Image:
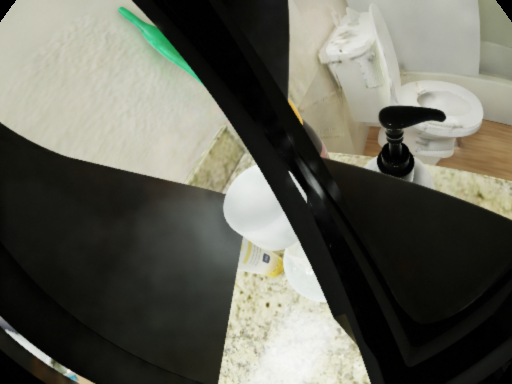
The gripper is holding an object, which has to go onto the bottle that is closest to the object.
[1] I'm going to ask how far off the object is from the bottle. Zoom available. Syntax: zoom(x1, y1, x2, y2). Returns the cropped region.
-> zoom(230, 160, 350, 280)
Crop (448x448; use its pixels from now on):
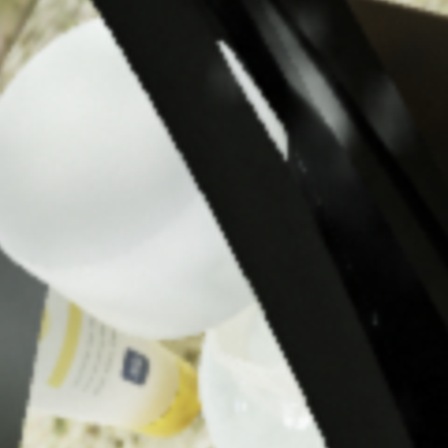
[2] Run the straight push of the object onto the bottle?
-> Yes. It's lined up and straight, so guide it straight on.
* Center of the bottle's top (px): (271, 299)
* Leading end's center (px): (180, 213)
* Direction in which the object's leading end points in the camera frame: [0.50, 0.51, 0.70]
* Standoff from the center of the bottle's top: 31.0 mm
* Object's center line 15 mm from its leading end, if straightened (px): (111, 148)
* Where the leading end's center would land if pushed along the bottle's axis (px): (274, 301)
